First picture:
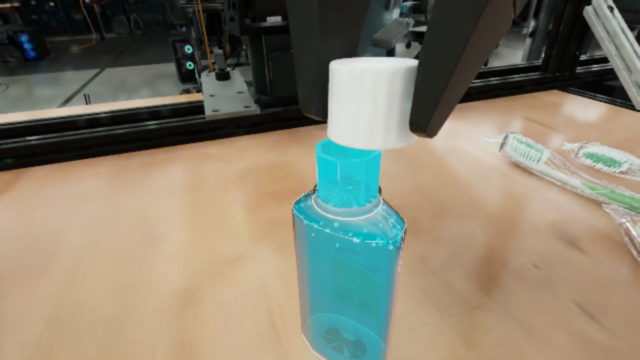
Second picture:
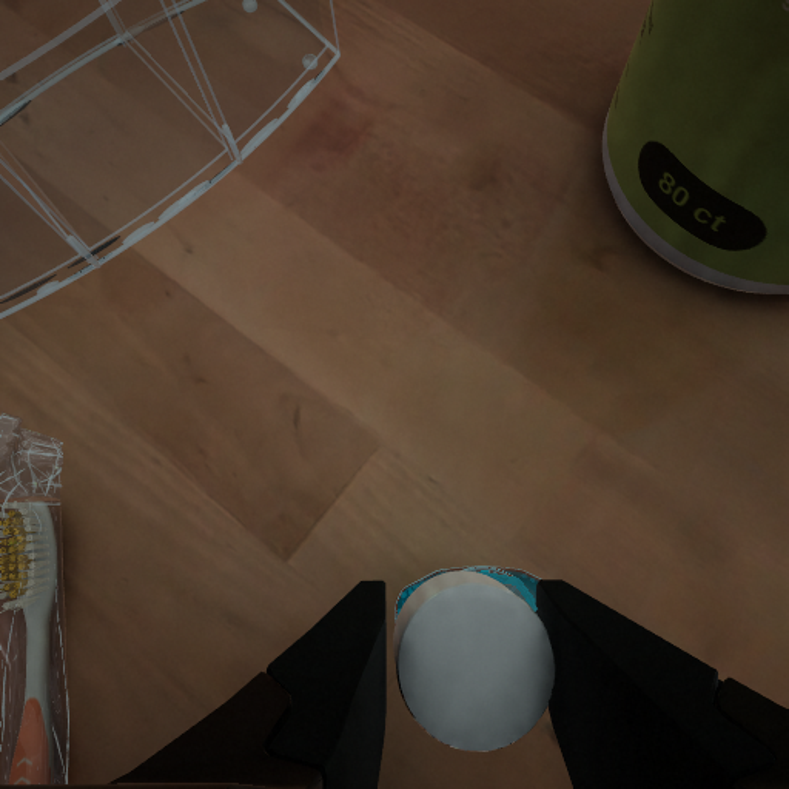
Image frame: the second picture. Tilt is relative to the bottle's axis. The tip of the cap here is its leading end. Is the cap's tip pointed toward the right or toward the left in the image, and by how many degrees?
Toward the left, 2°
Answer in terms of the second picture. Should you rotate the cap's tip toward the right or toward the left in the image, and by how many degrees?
Toward the right, 2°
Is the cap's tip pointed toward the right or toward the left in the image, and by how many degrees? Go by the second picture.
Toward the left, 2°
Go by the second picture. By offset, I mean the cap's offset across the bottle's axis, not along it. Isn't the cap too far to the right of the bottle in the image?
No
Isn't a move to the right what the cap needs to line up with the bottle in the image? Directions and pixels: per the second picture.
Yes
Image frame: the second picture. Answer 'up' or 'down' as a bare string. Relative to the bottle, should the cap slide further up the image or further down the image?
up
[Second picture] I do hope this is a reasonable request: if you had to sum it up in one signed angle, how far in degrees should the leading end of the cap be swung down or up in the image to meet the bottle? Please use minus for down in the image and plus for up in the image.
-5°
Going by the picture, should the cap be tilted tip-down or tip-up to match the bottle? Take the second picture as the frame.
tip-down
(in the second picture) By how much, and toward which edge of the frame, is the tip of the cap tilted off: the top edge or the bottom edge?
5° toward the top edge
